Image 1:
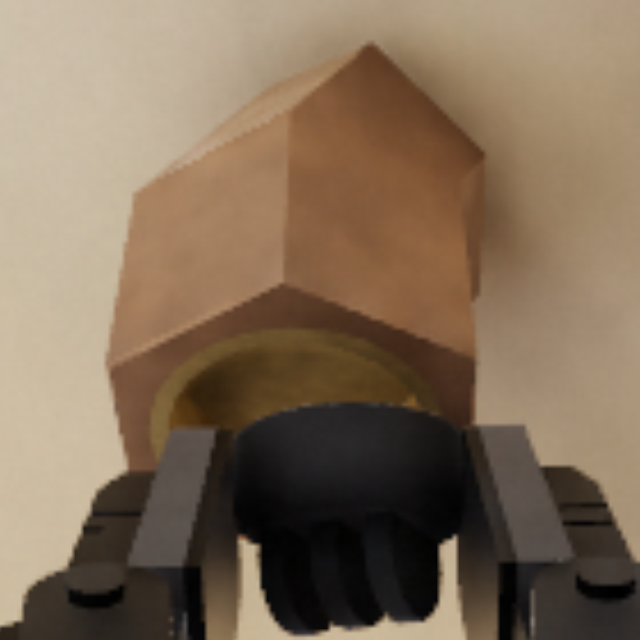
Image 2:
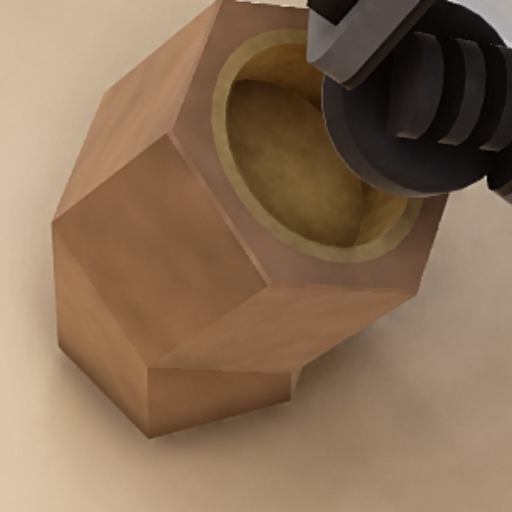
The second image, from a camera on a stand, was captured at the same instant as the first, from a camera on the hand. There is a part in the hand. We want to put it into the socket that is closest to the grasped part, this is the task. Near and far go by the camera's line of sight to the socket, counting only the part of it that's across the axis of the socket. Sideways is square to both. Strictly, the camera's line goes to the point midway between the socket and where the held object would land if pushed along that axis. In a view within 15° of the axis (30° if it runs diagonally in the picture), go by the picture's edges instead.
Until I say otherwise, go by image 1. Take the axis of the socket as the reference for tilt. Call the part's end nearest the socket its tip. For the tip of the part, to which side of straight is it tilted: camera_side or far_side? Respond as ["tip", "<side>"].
["tip", "camera_side"]
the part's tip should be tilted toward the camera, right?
no
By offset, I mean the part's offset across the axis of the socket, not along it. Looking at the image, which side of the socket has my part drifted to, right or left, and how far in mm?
Right, 6 mm
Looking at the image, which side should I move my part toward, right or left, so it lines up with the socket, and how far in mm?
Left, 6 mm
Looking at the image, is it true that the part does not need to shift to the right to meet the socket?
Yes
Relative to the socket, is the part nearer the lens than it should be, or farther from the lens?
Nearer
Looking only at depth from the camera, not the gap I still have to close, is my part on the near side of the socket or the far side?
It's on the near side.
